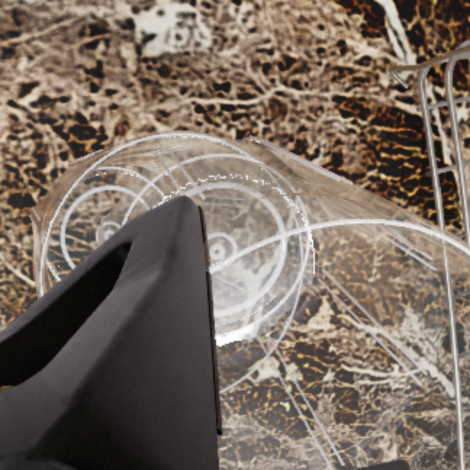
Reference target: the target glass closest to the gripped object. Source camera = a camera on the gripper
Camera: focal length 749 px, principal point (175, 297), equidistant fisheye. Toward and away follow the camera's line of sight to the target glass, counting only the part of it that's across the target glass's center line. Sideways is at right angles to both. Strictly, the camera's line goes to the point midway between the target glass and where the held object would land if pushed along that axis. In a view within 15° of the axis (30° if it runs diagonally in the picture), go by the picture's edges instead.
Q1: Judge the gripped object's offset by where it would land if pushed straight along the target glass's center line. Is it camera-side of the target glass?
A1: No.

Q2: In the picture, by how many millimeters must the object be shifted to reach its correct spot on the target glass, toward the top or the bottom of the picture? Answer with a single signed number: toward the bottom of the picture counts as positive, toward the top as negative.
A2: +10.9 mm

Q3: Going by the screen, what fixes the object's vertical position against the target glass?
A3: Bring it lower

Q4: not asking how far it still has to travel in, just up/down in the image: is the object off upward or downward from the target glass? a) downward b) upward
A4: b

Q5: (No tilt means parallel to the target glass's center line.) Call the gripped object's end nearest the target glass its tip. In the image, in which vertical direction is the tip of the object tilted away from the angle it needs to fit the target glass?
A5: Up

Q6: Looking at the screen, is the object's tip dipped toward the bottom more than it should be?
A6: No

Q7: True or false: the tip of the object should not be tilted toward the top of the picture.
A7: True
